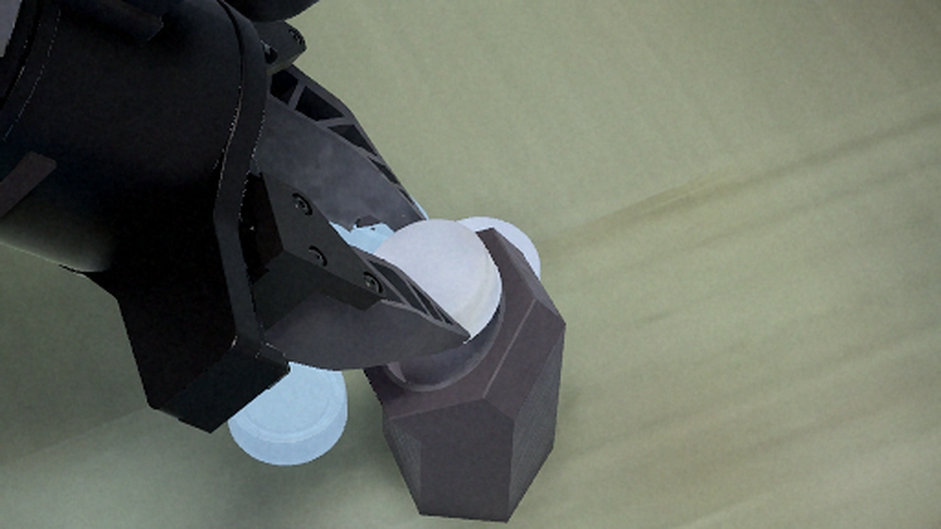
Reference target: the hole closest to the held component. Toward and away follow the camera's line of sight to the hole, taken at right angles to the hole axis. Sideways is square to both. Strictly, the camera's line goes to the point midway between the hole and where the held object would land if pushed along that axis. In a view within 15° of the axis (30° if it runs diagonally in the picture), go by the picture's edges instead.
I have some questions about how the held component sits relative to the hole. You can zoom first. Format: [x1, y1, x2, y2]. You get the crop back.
[370, 110, 670, 410]
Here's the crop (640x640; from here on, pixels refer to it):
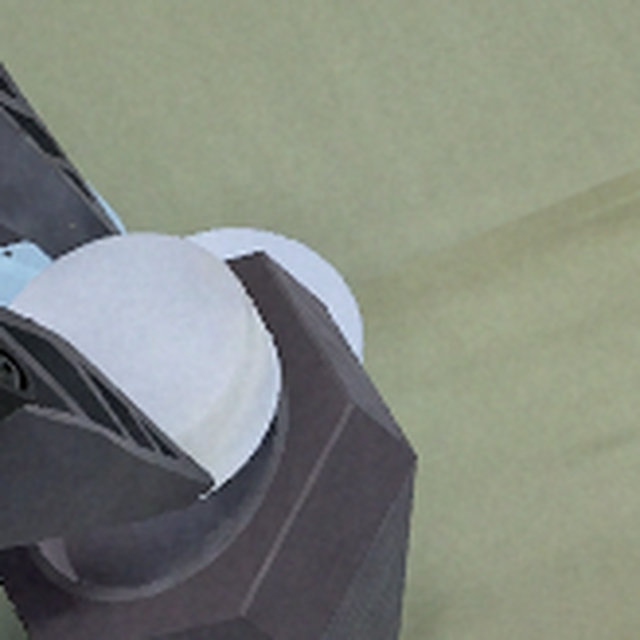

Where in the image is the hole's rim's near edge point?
(237, 521)

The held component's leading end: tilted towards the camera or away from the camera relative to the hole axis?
Away

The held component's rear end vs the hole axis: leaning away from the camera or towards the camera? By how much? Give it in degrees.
Towards, 7 degrees

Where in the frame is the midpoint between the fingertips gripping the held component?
(164, 384)

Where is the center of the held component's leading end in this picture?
(148, 402)

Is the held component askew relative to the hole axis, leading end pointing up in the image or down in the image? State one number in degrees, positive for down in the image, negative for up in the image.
13

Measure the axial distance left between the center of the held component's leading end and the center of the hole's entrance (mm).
5.0 mm

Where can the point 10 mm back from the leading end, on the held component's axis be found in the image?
(121, 355)

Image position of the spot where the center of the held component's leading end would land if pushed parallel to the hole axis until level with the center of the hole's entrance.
(171, 421)

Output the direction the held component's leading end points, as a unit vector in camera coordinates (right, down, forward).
[0.30, 0.55, 0.78]

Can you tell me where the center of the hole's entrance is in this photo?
(150, 452)
